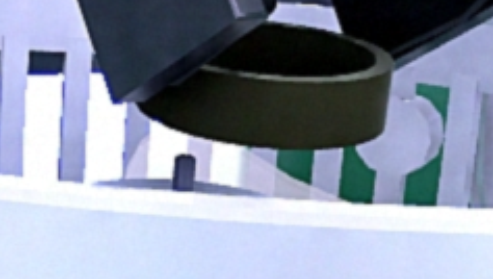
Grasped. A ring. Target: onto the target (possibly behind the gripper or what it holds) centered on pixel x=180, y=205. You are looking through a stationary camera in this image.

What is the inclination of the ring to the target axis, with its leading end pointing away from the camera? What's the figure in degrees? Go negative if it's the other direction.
7
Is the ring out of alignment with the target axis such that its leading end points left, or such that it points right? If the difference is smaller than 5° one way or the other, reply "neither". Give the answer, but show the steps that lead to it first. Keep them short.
Leading end at (259, 110)
10 mm back along its center line: (268, 25)
If it were straight, that would be at (267, 23)
The difference has a component of 1.7 px right
At about 8.91 px/mm, that's 1.7 / 8.91 = 0.2 mm
Its back end leans asin(0.2 / 10) = 1° that way, so its leading end points left
Answer: neither
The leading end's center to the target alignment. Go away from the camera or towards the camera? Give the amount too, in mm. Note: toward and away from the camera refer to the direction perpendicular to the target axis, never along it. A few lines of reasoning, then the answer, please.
Leading end at (259, 110), target at (180, 205)
Gap along the axis ≈ 10.9 mm
Pushed straight on, it lands at (251, 203)
Its miss has a component of 7.9 px away from the camera
Scale that way ≈ 1.95 px/mm
Offset = 7.9 / 1.95 = 4.1 mm
Answer: 4.1 mm towards
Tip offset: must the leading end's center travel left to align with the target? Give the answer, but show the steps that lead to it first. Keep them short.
Leading end at (259, 110), target at (180, 205)
Gap along the axis ≈ 10.9 mm
Pushed straight on, it lands at (251, 203)
Its miss has a component of 70.4 px right
Scale that way ≈ 8.77 px/mm
Offset = 70.4 / 8.77 = 8.0 mm
Answer: Yes
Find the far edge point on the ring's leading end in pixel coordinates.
(259, 78)
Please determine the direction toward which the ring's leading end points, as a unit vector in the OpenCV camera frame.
[-0.08, 0.96, 0.28]
